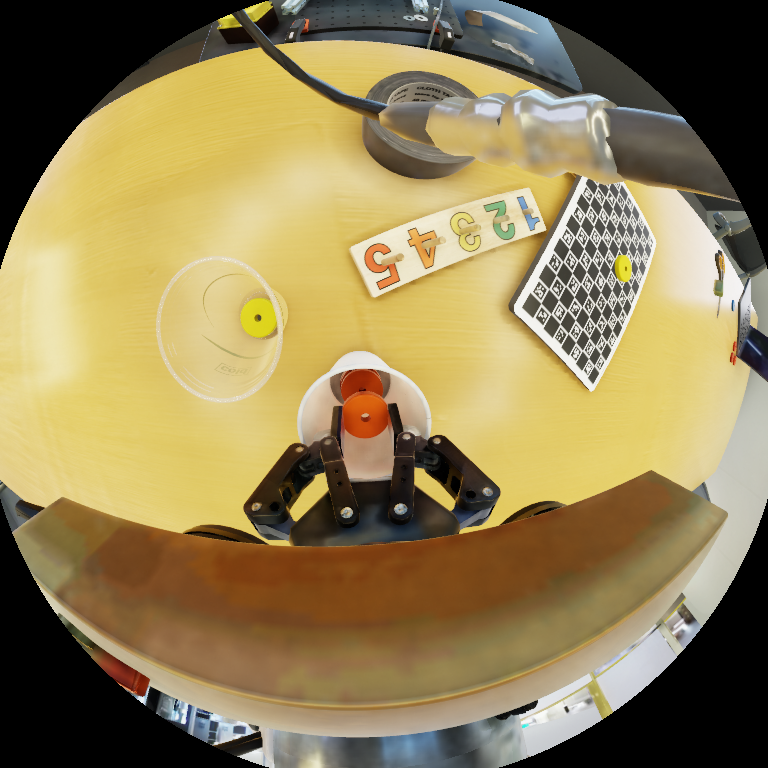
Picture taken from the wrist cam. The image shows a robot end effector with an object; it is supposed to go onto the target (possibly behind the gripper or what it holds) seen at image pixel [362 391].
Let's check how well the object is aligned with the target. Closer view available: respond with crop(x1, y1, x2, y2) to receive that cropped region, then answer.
crop(320, 350, 420, 450)
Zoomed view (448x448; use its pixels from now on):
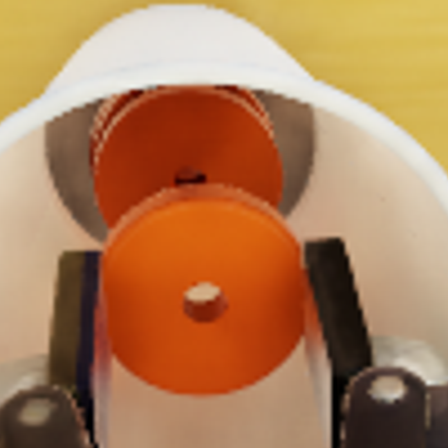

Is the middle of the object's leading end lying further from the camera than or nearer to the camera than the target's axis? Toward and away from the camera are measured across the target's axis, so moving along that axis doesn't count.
Further

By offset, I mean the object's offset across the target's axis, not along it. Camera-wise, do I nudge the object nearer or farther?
nearer

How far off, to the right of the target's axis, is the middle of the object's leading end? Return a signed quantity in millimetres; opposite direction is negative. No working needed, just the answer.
0

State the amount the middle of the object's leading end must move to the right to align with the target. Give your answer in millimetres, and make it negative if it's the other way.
0
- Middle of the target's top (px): (189, 185)
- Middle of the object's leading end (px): (201, 282)
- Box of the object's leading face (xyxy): [94, 181, 306, 375]
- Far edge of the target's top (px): (199, 271)
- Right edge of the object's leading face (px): (306, 269)
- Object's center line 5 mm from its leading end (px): (203, 293)
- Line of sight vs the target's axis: 20 deg

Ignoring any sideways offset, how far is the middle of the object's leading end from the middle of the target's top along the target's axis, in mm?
Unclear from this far: about 18 to 44 mm. A closer look would help.
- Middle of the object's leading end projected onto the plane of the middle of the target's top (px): (194, 217)
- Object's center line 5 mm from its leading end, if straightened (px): (202, 294)
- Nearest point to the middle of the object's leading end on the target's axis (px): (196, 246)
